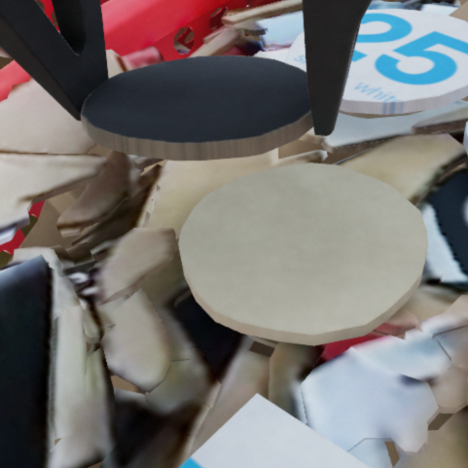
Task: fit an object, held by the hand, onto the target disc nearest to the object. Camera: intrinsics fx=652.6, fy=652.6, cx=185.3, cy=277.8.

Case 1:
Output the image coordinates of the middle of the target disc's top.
(300, 237)
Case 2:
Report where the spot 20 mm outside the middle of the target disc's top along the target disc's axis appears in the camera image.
(300, 169)
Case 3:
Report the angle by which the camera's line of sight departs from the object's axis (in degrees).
68°
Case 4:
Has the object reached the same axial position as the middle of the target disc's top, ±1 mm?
No
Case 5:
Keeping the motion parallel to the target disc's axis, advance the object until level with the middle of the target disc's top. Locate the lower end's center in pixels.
(215, 210)
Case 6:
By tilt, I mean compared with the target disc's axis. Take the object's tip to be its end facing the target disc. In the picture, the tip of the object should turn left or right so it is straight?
right
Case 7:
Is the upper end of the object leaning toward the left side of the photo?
No
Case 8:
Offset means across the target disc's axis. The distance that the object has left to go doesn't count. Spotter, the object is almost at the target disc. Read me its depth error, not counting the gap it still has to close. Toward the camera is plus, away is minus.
-13 mm
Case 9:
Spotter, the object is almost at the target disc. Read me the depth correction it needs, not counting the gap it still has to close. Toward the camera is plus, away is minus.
+13 mm
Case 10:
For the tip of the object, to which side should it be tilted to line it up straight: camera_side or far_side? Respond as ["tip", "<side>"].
["tip", "far_side"]
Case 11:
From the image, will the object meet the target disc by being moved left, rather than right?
No
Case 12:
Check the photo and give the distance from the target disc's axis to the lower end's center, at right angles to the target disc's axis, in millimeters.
24 mm
